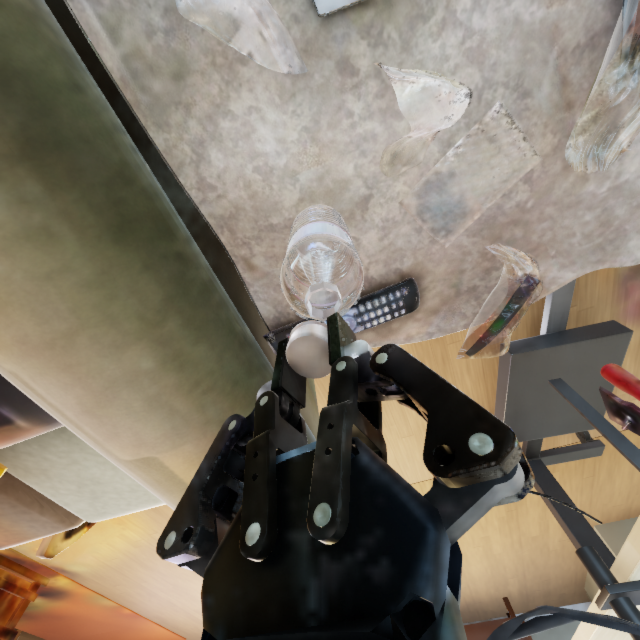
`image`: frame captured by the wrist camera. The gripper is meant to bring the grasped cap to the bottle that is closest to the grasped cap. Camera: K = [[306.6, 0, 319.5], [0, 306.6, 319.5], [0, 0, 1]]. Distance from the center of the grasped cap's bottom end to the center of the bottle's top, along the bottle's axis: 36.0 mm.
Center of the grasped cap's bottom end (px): (314, 344)
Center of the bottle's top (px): (323, 304)
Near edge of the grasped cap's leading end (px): (313, 319)
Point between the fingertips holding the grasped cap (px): (316, 337)
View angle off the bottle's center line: 28°
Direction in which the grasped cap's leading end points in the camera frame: [0.19, -0.43, 0.88]
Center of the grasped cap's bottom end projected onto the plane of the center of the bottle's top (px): (314, 313)
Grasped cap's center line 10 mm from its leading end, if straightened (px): (315, 355)

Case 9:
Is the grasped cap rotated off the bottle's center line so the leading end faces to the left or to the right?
Right

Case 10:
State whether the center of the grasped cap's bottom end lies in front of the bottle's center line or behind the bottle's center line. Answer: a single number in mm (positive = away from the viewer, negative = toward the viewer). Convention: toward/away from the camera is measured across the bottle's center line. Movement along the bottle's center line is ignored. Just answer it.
6.0
